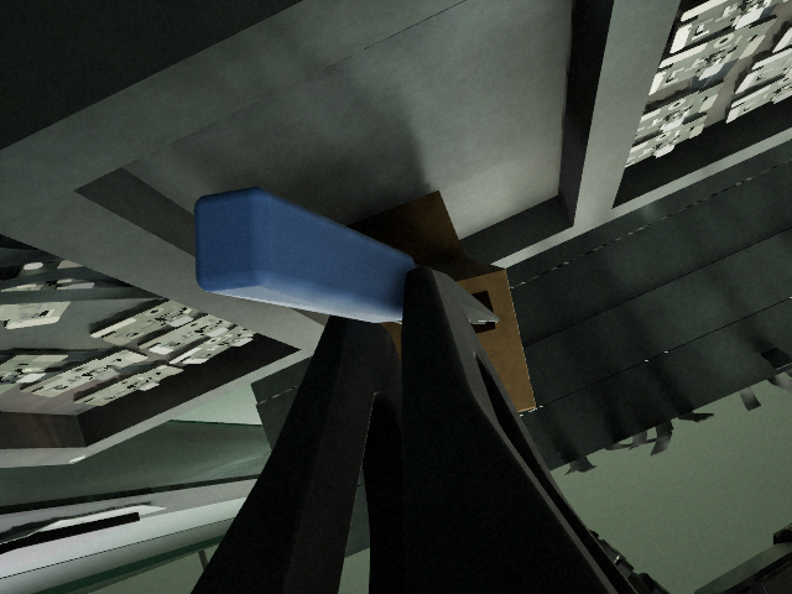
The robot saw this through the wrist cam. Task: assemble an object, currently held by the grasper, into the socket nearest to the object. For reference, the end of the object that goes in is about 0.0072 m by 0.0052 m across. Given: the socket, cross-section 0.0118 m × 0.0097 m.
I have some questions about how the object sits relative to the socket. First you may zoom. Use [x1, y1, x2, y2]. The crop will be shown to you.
[410, 230, 600, 420]
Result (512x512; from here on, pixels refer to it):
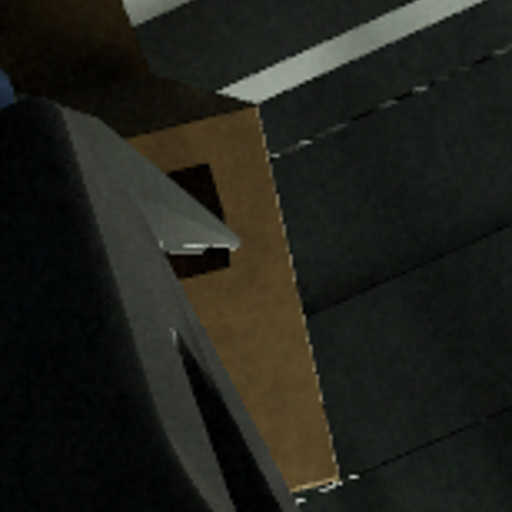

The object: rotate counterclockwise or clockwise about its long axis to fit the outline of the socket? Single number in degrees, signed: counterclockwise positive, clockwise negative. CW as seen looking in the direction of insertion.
8

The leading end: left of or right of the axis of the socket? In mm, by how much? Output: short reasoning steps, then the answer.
Leading end at [219, 243], socket at [161, 229]
Gap along the axis ≈ 7.2 mm
Pushed straight in, it lands at [202, 233]
Its miss has a component of 41.2 px right
Scale that way ≈ 10.97 px/mm
Offset = 41.2 / 10.97 = 3.8 mm
Answer: Right, 3.8 mm

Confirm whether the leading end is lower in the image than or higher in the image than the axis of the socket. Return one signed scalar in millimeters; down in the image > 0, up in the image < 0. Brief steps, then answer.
Leading end at [219, 243], socket at [161, 229]
Gap along the axis ≈ 7.2 mm
Pushed straight in, it lands at [202, 233]
Its miss has a component of 4.0 px down in the image
Scale that way ≈ 11.12 px/mm
Offset = 4.0 / 11.12 = 0.4 mm
Answer: 0.4

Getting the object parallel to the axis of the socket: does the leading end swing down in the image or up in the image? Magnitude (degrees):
Up, 11°

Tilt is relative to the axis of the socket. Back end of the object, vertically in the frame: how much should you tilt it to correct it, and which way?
11°, down

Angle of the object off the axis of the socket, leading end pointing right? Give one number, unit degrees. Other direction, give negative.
26

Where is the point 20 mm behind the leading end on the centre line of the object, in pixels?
[160, 224]

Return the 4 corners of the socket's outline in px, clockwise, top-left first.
[86, 193], [212, 161], [235, 265], [110, 298]

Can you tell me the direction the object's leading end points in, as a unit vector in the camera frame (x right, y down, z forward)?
[0.35, 0.10, 0.93]

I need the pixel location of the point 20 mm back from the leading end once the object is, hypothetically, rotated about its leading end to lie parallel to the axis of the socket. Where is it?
[276, 278]

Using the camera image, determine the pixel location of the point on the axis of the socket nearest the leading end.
[177, 240]
